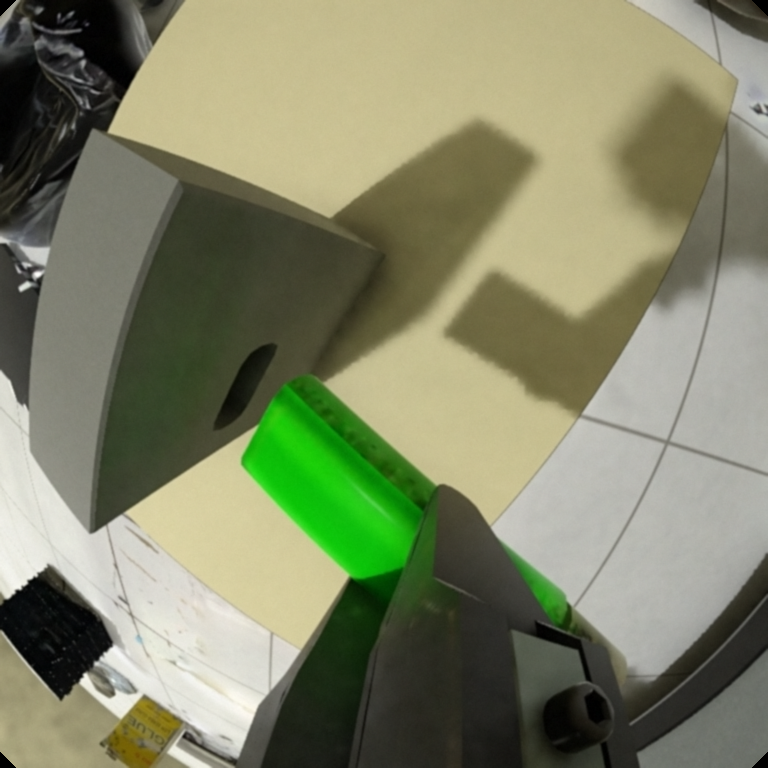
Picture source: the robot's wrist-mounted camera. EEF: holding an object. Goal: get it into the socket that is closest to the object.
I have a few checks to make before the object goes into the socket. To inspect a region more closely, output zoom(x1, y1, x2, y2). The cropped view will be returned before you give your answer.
zoom(50, 240, 490, 680)
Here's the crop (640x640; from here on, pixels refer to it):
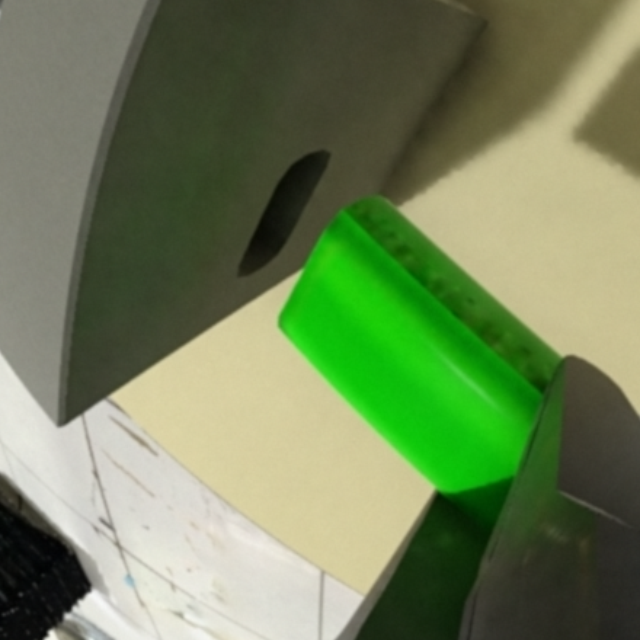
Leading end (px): (330, 264)
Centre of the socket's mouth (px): (282, 215)
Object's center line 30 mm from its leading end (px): (500, 426)
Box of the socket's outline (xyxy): [237, 150, 331, 276]
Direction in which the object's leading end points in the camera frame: [-0.74, -0.64, 0.22]
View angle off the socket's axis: 71°
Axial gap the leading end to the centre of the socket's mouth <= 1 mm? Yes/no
No
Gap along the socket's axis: 14.2 mm
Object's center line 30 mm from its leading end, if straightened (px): (513, 403)
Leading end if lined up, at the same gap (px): (348, 270)
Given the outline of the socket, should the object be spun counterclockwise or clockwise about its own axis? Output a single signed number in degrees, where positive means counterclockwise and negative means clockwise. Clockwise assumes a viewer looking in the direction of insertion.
-1
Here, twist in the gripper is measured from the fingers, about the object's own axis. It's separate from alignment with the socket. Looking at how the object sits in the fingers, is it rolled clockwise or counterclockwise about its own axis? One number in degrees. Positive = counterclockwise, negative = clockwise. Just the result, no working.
0
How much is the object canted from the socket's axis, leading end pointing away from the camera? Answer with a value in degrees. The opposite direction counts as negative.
9
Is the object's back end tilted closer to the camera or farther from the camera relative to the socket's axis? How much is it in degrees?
Closer, 9°
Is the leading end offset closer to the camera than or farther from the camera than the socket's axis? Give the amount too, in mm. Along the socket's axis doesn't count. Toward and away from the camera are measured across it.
Closer, 13.5 mm
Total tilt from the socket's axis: 10°
